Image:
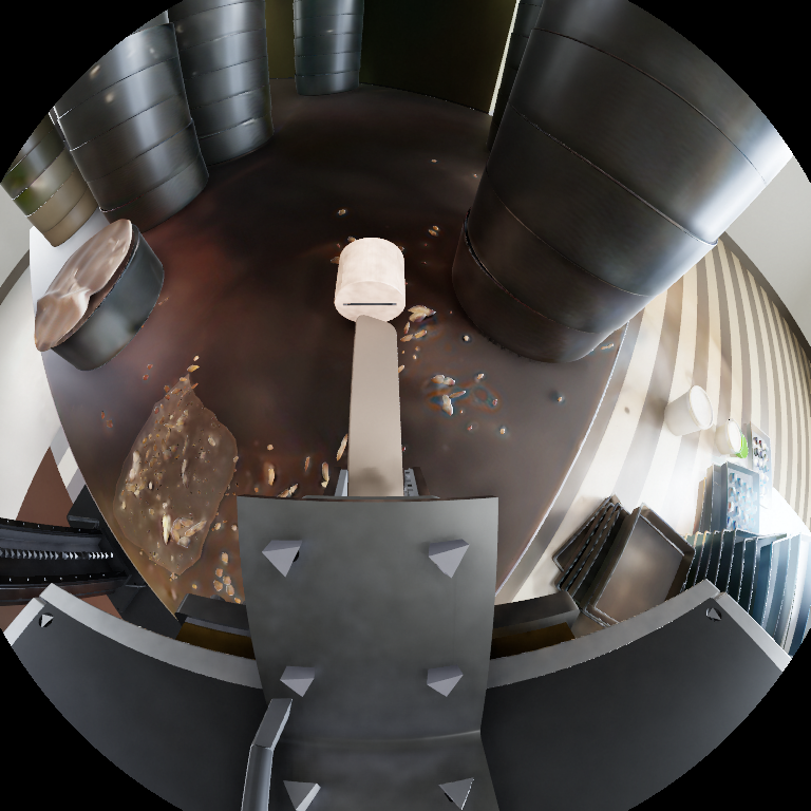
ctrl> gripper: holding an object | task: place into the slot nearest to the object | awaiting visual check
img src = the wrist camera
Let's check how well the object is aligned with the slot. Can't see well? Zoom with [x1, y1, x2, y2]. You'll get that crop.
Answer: [300, 270, 510, 480]
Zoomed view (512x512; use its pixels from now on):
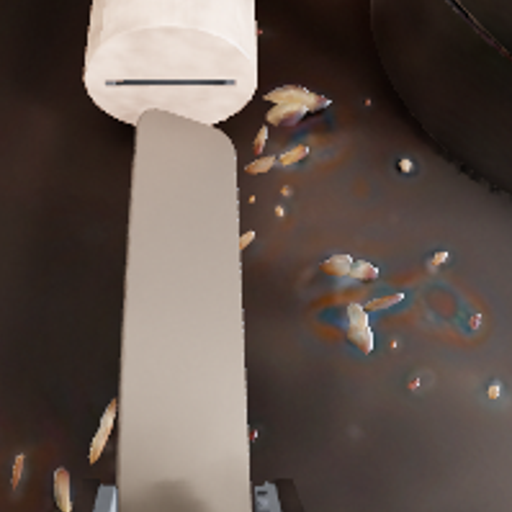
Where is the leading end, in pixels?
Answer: [187, 118]
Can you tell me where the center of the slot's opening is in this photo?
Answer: [170, 82]
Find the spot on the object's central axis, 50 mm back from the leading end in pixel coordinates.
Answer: [185, 283]
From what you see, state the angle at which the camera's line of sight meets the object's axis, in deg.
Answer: 47.8°
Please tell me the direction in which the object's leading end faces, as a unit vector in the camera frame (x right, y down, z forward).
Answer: [-0.04, -0.89, 0.45]
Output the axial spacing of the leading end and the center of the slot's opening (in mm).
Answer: 10.0 mm
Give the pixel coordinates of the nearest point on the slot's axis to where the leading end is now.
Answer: [169, 112]
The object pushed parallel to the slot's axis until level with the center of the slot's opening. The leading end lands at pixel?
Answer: [188, 88]
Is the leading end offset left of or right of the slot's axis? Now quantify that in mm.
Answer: Right, 4.8 mm
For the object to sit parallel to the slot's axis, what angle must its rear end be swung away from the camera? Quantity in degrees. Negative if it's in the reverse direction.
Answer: 6.8
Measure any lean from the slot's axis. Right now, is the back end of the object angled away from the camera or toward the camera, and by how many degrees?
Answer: Toward the camera, 6.8 degrees
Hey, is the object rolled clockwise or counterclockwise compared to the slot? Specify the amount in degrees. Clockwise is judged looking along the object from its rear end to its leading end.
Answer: Clockwise, 27.2°
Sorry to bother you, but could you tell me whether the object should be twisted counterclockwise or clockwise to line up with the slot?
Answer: Counterclockwise
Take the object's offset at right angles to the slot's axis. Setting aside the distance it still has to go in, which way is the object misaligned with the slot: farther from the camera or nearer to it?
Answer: Farther
